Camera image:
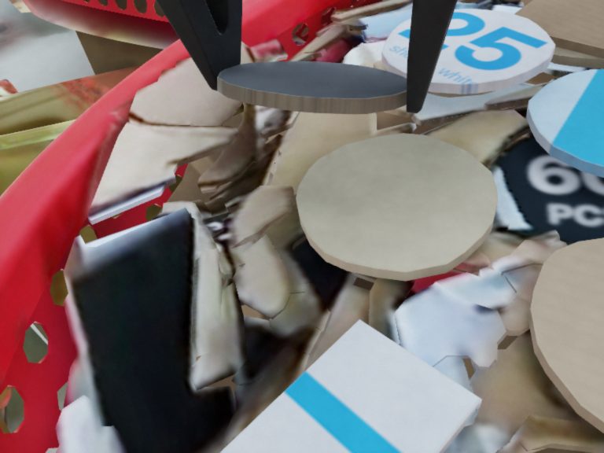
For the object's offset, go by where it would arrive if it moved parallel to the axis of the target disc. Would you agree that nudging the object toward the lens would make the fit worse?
No
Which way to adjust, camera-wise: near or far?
Near.
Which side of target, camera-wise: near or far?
Far.
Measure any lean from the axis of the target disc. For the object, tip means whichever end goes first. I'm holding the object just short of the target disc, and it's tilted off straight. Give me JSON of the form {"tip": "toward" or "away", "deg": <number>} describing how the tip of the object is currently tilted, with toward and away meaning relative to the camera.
{"tip": "toward", "deg": 19}
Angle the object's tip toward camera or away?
away
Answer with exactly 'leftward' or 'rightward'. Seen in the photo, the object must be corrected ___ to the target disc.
rightward
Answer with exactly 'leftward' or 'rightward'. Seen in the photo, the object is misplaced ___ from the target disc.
leftward
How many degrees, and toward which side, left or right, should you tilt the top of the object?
9 degrees, left
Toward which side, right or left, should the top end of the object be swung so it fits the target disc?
left
